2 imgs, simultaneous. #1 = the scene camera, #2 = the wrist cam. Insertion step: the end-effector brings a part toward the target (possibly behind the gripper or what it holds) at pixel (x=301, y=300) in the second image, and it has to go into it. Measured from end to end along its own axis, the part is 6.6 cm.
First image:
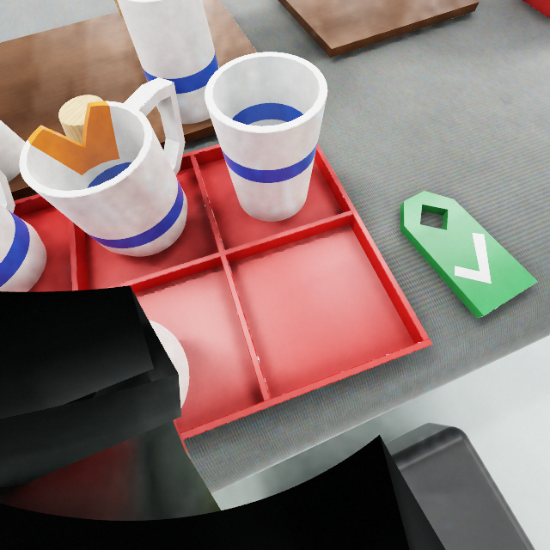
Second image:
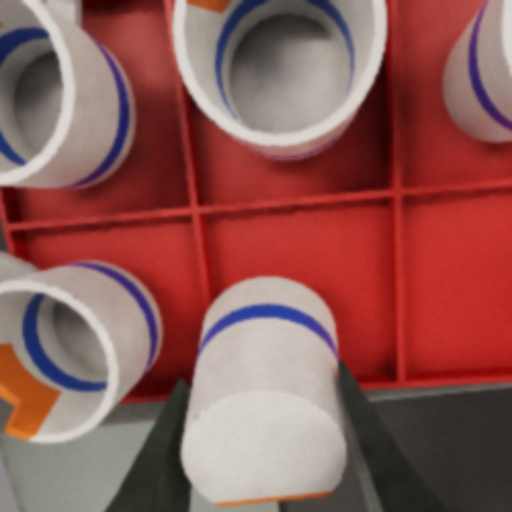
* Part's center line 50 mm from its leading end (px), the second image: [265, 421]
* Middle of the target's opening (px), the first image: [163, 347]
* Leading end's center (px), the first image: [125, 380]
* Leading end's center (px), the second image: [269, 338]
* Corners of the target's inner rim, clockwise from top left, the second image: [198, 213], [394, 195], [398, 382], [221, 392]
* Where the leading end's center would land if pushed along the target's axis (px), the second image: [271, 330]
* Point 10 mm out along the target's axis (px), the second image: [301, 306]
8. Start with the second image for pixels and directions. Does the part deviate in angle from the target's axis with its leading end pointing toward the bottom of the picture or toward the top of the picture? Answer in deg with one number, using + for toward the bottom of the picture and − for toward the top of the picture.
-12
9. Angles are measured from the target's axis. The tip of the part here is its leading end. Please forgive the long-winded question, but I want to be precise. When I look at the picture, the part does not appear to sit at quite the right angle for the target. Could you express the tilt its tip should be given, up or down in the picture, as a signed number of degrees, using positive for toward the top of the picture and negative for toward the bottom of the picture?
-12°
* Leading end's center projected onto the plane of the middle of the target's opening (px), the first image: [138, 382]
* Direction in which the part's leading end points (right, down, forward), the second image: [0.00, -0.47, 0.89]
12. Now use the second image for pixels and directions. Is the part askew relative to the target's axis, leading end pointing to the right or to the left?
Left
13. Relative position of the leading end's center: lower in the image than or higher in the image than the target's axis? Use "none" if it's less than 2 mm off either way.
Lower
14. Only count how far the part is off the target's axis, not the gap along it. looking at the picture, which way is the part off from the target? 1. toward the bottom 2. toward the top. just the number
1
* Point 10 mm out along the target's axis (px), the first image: [154, 343]
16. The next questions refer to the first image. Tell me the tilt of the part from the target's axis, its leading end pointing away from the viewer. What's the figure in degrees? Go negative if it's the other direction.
9
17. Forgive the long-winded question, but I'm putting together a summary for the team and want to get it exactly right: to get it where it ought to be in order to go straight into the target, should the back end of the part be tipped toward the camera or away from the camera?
Away
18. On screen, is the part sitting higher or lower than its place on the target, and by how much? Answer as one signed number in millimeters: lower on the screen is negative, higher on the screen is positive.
-17 mm
